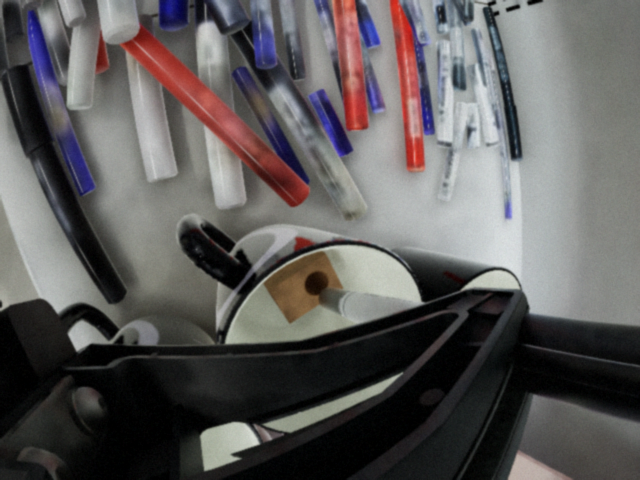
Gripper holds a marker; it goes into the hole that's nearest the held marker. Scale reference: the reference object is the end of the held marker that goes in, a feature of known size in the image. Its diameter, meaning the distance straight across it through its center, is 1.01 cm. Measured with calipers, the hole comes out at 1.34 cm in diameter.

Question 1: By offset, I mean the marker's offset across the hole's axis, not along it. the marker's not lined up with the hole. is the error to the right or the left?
to the left
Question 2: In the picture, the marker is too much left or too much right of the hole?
Too much left
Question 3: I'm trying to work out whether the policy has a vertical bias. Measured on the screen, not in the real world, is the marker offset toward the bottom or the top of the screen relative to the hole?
Top
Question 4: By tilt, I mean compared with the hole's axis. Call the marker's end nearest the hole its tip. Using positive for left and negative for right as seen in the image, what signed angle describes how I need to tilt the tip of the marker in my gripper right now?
5°
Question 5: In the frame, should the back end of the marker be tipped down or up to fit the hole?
down
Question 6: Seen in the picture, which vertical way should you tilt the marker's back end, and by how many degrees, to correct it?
Down, 17°
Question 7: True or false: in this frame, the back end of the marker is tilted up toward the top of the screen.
True
